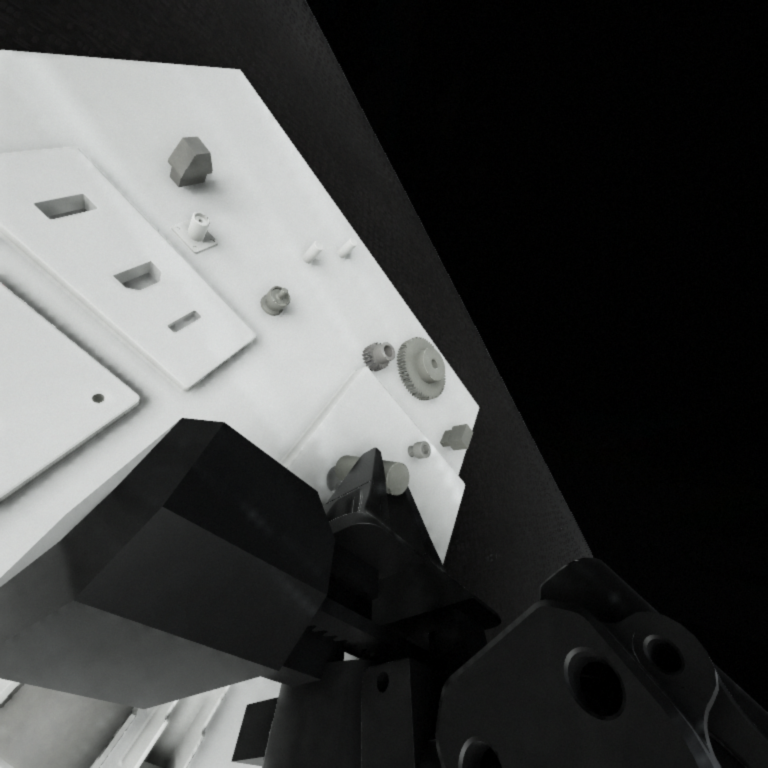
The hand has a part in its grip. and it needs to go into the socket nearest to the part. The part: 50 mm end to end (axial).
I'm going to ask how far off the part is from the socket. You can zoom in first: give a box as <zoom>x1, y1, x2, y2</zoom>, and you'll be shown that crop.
<zoom>310, 420, 420, 530</zoom>
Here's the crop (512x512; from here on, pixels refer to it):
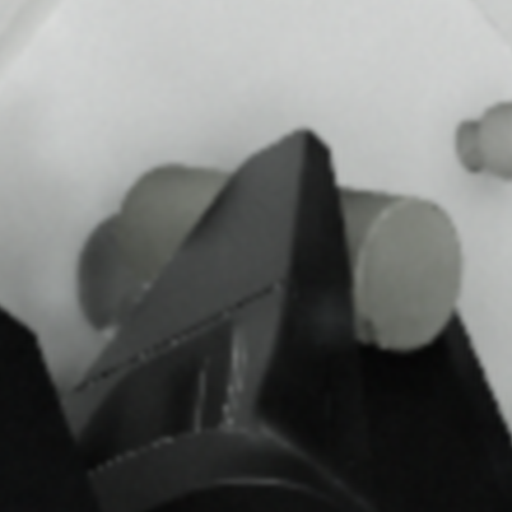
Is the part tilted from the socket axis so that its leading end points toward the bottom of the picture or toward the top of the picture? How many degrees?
9° up
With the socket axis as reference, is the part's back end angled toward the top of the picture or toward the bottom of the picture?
Down
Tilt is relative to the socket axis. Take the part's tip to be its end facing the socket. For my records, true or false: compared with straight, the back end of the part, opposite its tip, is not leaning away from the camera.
True
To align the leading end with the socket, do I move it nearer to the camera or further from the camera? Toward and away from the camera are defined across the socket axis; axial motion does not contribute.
Nearer
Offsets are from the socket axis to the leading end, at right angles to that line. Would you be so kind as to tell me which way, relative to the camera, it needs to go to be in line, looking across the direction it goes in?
Toward the camera
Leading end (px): [166, 223]
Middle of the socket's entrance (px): [131, 275]
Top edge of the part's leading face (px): [169, 163]
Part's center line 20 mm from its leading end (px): [252, 241]
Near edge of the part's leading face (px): [114, 225]
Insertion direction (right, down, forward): [-0.67, 0.25, 0.70]
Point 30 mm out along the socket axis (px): [273, 270]
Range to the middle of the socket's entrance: 19.4 cm
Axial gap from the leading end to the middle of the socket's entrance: 2.9 mm
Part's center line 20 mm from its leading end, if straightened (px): [257, 216]
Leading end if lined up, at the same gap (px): [143, 275]
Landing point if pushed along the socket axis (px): [153, 224]
